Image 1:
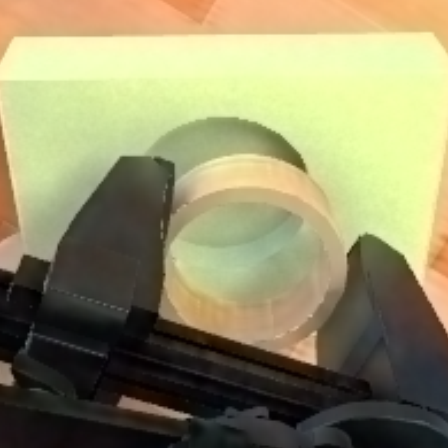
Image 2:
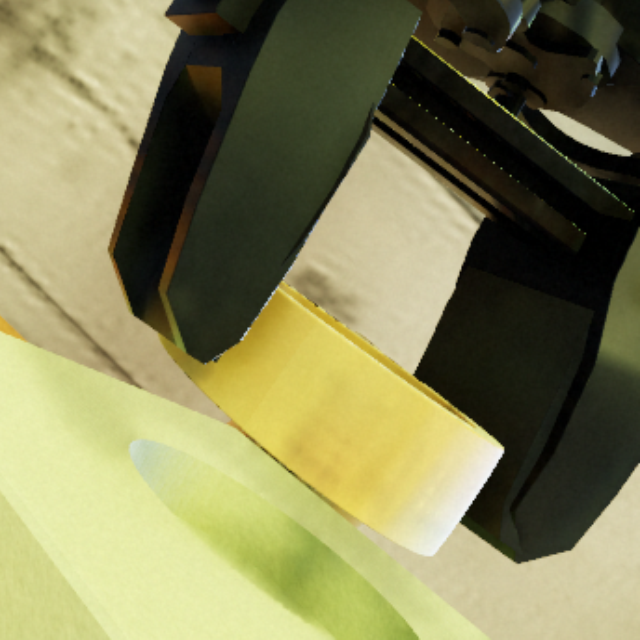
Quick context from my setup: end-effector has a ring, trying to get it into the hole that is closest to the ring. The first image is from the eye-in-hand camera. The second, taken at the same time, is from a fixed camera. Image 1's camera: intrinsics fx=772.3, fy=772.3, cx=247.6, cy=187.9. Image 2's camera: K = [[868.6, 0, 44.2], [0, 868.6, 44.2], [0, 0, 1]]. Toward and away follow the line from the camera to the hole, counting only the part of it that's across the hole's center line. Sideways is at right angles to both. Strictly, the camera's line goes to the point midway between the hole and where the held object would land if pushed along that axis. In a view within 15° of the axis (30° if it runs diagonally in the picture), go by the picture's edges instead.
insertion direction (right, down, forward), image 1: [-0.05, -0.53, 0.85]
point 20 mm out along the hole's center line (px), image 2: x=344, y=403
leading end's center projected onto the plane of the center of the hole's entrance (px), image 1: x=242, y=205
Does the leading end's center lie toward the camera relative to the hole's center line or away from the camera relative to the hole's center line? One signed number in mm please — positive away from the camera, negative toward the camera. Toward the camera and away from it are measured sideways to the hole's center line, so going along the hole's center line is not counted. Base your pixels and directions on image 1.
3
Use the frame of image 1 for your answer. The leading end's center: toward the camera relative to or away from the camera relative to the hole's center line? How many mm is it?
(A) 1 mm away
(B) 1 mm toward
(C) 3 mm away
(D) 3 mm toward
C
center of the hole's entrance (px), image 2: x=270, y=541
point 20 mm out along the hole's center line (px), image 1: x=224, y=249
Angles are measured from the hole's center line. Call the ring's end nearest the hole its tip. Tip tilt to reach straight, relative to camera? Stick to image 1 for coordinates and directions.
6° toward the camera.
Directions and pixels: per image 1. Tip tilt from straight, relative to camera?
6° away from the camera.
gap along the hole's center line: 13 mm
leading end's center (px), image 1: x=245, y=238
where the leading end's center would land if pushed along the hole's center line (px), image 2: x=236, y=523
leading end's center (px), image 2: x=286, y=430
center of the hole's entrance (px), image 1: x=221, y=197
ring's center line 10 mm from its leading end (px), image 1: x=246, y=263
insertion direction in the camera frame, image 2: [-0.51, 0.85, -0.10]
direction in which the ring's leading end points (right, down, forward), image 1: [-0.03, -0.44, 0.90]
